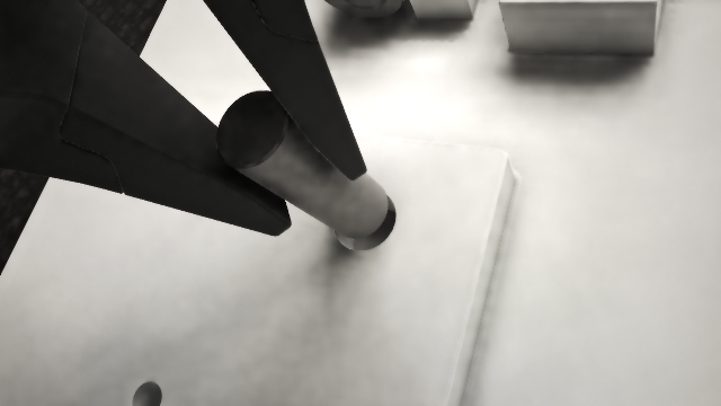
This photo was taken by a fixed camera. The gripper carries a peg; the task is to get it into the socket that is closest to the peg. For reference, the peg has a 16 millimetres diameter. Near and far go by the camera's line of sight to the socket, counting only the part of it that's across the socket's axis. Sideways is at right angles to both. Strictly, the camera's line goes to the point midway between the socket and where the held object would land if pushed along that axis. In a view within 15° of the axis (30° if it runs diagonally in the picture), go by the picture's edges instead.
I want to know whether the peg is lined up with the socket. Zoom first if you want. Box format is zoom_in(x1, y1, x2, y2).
zoom_in(220, 20, 510, 310)
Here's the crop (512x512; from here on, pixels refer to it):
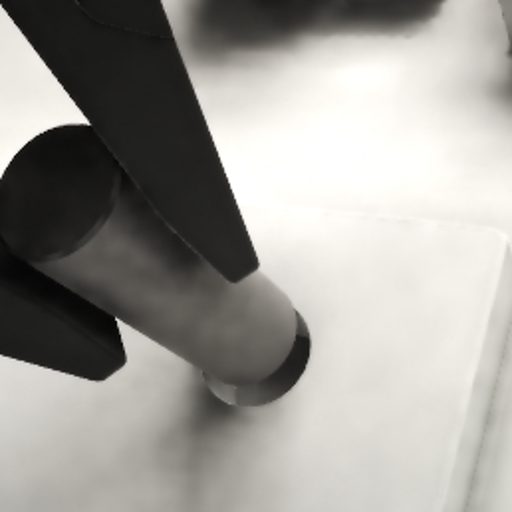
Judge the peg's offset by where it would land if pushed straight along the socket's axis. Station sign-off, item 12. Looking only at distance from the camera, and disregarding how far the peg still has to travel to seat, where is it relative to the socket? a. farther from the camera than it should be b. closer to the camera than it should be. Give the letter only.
a
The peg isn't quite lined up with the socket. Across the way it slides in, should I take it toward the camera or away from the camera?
toward
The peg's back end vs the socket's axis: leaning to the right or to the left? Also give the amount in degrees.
6° left
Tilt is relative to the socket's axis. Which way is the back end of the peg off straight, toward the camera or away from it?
Toward the camera, by 2°.
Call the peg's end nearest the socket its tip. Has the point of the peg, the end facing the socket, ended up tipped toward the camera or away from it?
Away from it
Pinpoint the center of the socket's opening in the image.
(254, 351)
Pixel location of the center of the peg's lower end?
(246, 332)
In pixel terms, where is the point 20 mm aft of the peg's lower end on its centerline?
(181, 284)
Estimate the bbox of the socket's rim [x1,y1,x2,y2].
[201, 299, 309, 405]
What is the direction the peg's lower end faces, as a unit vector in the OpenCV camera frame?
[0.41, 0.31, 0.86]
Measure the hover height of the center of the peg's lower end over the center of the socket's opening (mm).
2.9
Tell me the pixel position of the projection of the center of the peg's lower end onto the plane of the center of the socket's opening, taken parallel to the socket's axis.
(253, 340)
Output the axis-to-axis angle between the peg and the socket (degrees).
6
